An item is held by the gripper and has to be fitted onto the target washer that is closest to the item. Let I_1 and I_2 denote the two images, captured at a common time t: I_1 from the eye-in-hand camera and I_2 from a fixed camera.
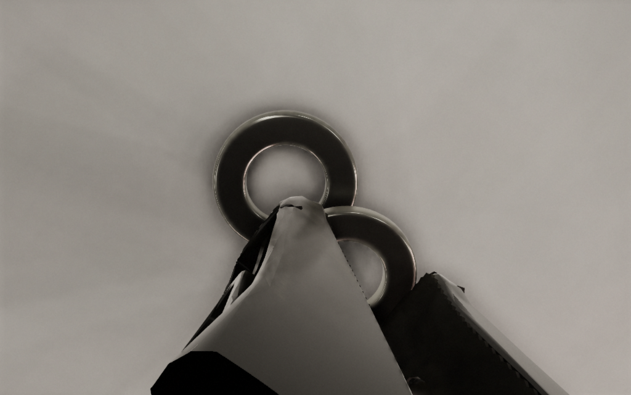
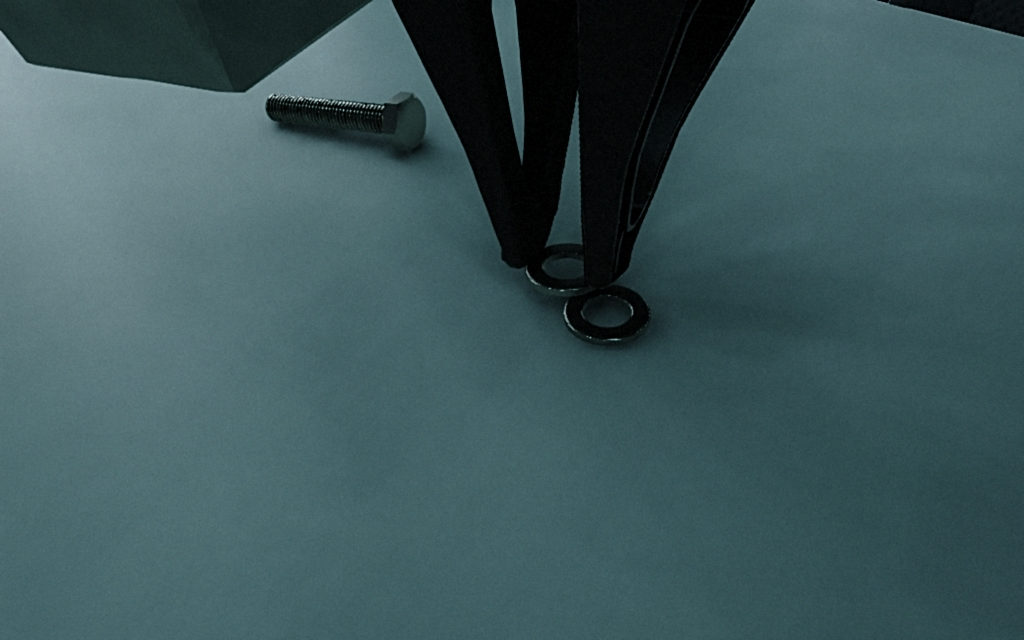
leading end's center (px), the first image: (342, 273)
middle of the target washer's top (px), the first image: (285, 185)
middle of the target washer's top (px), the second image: (606, 310)
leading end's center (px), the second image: (566, 271)
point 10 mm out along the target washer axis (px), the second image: (608, 274)
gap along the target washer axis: 2.9 mm
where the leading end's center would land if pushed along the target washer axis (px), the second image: (566, 281)
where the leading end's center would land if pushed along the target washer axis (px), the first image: (340, 264)
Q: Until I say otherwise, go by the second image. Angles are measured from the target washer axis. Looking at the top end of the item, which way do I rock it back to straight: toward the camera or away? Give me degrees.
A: Toward the camera, 3°
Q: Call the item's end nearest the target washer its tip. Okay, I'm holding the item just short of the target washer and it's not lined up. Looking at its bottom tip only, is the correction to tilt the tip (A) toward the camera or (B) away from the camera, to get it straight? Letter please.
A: B
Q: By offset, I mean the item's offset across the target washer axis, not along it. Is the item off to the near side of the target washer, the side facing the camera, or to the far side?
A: far
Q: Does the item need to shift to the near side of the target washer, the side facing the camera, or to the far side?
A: near
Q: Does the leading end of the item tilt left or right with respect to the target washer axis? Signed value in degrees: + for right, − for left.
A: 1
